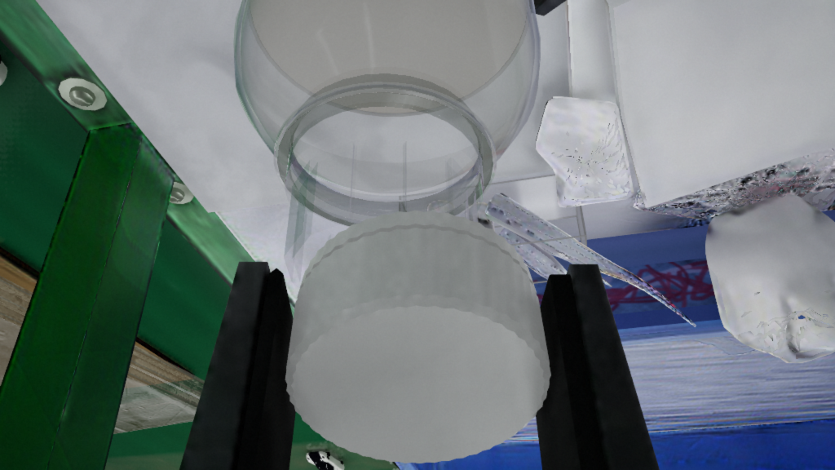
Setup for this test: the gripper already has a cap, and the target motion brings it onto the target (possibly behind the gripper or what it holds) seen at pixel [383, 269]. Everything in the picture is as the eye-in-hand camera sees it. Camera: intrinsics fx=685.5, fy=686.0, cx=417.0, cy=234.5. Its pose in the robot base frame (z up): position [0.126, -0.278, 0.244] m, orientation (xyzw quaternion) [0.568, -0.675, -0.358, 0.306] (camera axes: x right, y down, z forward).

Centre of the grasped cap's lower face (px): (417, 301)
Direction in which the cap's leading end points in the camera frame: [-0.01, -0.64, 0.77]
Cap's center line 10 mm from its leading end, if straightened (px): (417, 358)
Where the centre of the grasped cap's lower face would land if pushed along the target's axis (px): (416, 270)
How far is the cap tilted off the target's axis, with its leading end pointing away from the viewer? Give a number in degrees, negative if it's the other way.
16
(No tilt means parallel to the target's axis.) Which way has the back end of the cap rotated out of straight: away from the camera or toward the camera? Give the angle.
Toward the camera, 16°
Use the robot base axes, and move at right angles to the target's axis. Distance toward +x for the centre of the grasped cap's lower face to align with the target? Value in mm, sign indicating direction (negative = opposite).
1.2
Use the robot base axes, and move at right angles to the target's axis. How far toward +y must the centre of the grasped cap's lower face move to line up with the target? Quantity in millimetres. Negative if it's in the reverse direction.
5.6
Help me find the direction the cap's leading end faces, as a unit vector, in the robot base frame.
[-0.28, 0.05, -0.96]
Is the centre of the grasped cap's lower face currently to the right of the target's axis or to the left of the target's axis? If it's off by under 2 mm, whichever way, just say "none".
Right
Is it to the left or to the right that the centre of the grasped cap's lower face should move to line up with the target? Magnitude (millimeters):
Left, 5.7 mm
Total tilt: 16°
